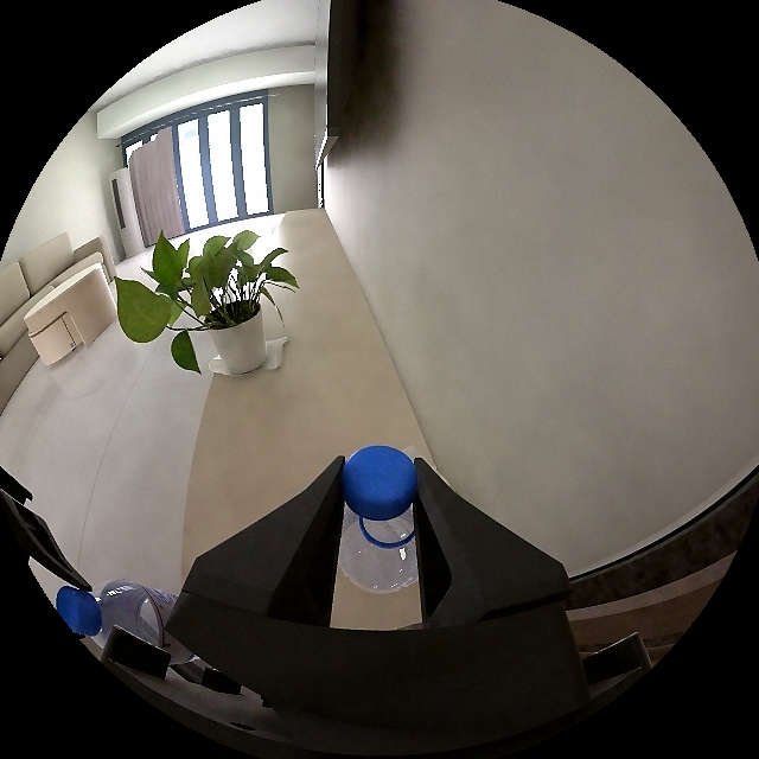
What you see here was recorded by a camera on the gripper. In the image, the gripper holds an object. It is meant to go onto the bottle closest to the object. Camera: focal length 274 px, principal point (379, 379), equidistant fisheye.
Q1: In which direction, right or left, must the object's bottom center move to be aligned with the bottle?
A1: Right
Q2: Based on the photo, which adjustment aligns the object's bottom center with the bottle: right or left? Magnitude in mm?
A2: Right, 6 mm
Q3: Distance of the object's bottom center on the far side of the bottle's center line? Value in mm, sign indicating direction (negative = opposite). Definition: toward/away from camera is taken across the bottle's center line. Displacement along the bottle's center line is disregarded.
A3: 3
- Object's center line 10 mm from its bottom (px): (379, 476)
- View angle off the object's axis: 33 deg
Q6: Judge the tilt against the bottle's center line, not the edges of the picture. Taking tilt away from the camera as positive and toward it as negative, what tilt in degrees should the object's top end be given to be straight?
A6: -9°
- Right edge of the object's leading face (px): (414, 493)
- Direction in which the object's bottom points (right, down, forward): [-0.03, 0.83, 0.56]
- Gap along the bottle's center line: 15 mm
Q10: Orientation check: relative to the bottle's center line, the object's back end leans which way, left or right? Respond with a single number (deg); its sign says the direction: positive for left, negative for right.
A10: 1
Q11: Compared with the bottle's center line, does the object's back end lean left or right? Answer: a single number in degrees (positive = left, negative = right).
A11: 1
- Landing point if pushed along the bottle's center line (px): (378, 502)
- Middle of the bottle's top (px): (391, 511)
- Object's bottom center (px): (378, 489)
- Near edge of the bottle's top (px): (387, 537)
